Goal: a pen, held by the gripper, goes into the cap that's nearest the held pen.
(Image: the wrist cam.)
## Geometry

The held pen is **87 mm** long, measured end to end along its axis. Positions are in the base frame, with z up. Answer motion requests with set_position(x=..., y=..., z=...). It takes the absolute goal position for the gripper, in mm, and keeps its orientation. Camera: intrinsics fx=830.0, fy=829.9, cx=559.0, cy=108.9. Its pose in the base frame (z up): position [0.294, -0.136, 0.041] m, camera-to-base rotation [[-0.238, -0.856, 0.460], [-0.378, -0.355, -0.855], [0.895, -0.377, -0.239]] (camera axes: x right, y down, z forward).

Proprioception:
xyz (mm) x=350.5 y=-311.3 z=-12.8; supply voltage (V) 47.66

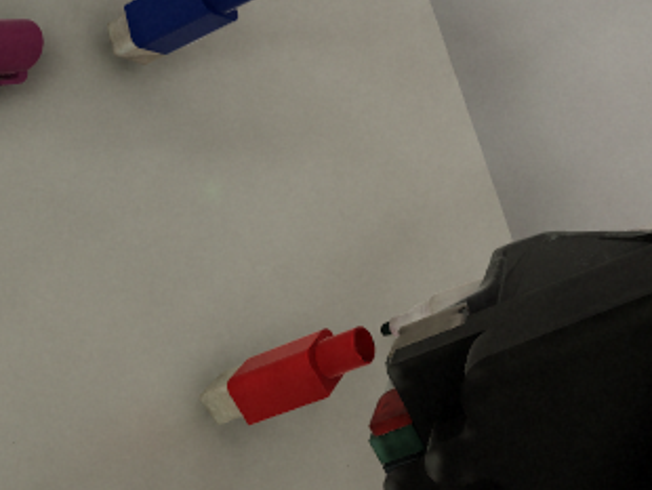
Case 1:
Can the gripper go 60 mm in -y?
set_position(x=350.5, y=-371.3, z=-12.8)
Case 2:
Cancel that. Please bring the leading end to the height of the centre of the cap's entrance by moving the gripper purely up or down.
set_position(x=350.5, y=-311.3, z=-14.5)
